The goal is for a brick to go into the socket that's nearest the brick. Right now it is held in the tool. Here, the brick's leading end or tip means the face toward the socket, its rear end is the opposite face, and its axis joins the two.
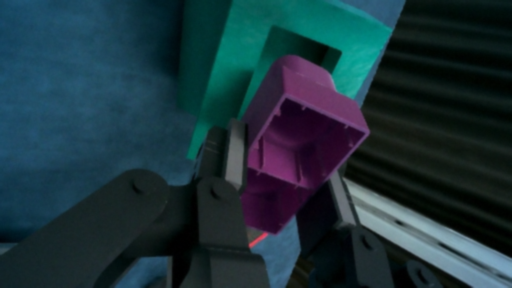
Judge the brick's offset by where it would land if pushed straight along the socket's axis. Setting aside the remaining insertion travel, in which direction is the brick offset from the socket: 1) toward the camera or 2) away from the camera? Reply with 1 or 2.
2
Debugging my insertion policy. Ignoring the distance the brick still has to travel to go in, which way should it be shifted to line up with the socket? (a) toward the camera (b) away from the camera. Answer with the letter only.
a
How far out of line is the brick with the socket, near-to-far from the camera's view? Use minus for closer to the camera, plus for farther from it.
+1.9 mm
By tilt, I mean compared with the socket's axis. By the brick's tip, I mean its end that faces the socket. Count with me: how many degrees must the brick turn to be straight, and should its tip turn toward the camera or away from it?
7 degrees, away from the camera.
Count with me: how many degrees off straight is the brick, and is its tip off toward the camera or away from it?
7 degrees, toward the camera.
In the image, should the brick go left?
No
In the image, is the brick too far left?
Yes
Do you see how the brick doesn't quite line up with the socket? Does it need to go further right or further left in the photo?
It needs to go further right.
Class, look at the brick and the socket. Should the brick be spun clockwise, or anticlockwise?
anticlockwise
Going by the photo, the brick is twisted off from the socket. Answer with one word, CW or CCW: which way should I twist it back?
CCW
